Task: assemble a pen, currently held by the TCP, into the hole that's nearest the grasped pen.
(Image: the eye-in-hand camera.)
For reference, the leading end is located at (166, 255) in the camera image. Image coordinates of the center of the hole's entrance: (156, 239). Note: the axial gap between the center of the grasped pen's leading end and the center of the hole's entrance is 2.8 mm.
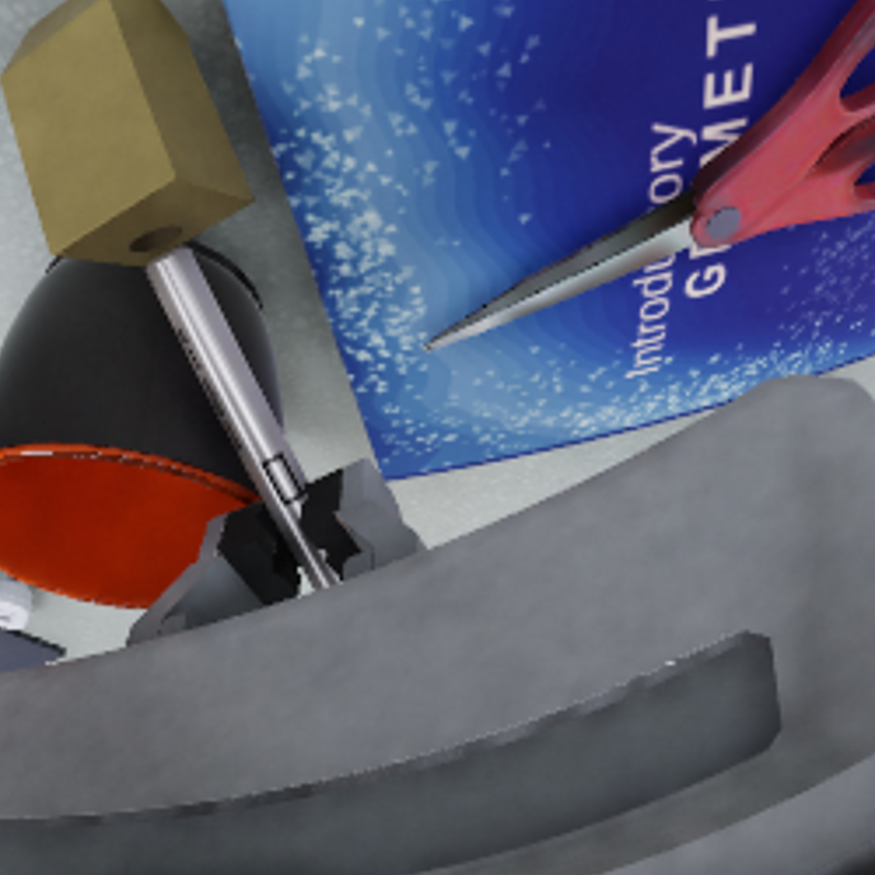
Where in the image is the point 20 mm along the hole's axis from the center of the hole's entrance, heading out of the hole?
(189, 324)

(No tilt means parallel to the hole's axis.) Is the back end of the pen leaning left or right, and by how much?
Right, 4.6°

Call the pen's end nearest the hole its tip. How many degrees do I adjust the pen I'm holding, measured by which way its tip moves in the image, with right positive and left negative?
4.6°

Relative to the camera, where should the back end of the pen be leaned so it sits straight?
Toward the camera

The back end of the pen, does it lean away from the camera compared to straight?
Yes

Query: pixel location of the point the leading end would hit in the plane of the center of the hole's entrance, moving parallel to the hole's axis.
(161, 244)

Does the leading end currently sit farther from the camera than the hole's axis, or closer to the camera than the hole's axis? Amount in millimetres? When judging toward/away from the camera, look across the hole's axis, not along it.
Hard to tell from this view: somewhere between 3.0 mm farther and 13.0 mm farther. A closer look or another angle would help.

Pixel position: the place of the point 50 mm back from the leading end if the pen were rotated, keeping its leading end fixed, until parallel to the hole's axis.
(254, 471)
